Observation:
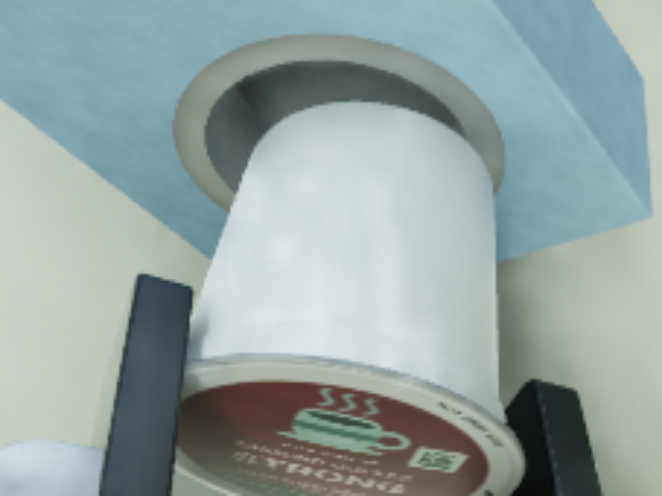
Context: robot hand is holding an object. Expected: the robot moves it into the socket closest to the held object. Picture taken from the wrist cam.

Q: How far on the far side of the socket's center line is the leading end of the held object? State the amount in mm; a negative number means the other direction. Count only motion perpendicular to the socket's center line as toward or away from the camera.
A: 2.7
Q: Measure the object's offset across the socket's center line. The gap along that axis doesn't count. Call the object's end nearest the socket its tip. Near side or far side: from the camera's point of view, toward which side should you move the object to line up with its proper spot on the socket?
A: Near side
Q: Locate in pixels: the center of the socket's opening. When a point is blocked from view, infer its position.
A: (336, 155)
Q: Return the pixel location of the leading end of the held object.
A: (371, 179)
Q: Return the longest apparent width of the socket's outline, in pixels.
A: 268
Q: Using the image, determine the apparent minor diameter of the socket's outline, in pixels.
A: 171
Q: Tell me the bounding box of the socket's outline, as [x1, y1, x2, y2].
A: [204, 60, 471, 234]
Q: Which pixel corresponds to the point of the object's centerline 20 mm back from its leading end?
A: (352, 292)
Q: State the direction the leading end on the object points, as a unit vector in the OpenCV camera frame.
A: [0.14, -0.85, 0.50]
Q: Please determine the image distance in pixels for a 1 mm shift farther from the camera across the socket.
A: 4.3
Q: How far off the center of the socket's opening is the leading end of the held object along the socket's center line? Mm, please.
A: 1.2 mm
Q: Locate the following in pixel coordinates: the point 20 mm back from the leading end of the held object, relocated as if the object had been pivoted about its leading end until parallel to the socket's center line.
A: (354, 292)
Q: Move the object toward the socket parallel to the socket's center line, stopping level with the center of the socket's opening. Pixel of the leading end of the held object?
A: (372, 173)
